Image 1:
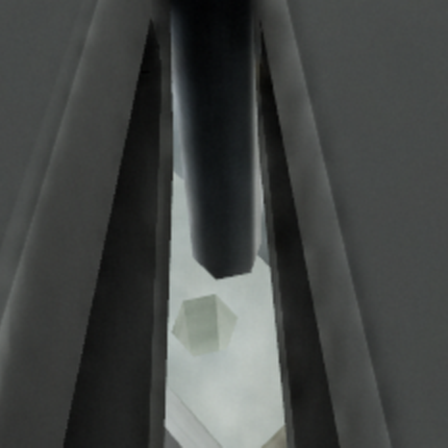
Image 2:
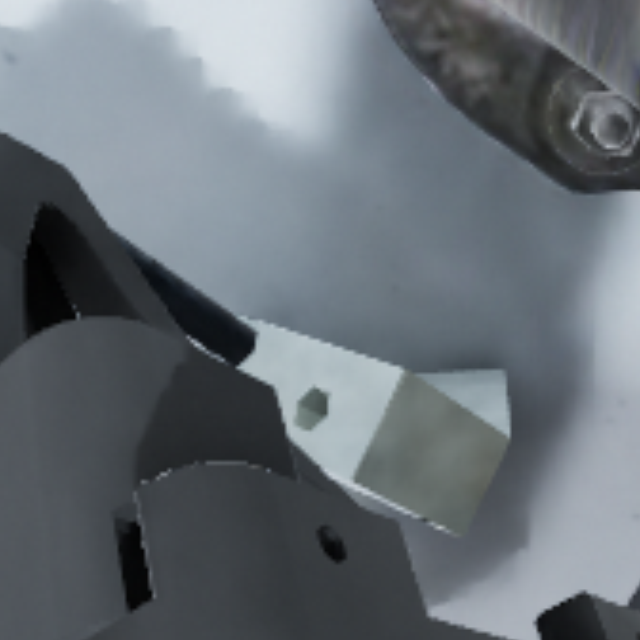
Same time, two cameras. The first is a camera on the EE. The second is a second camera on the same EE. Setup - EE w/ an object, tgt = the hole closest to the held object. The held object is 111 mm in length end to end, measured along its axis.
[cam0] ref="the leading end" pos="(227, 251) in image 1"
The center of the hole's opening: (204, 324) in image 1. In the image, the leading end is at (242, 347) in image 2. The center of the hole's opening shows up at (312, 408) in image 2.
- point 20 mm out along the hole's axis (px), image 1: (198, 260)
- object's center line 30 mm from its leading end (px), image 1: (216, 60)
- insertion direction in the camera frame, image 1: [-0.01, 0.57, 0.82]
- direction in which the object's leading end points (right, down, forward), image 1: [0.01, 0.66, 0.75]
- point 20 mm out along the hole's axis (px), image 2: (232, 363)
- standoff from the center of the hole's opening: 20.9 mm
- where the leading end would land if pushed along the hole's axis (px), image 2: (325, 396)
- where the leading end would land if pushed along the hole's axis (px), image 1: (229, 319)

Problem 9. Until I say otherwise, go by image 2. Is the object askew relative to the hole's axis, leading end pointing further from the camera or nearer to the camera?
nearer

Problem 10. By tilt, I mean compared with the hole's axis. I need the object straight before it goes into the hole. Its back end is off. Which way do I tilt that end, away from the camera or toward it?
Toward the camera.

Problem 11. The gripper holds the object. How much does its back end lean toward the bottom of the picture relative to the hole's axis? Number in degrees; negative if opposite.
-3

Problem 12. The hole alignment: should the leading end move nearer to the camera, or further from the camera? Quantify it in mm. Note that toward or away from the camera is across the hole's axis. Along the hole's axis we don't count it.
further, 1.4 mm
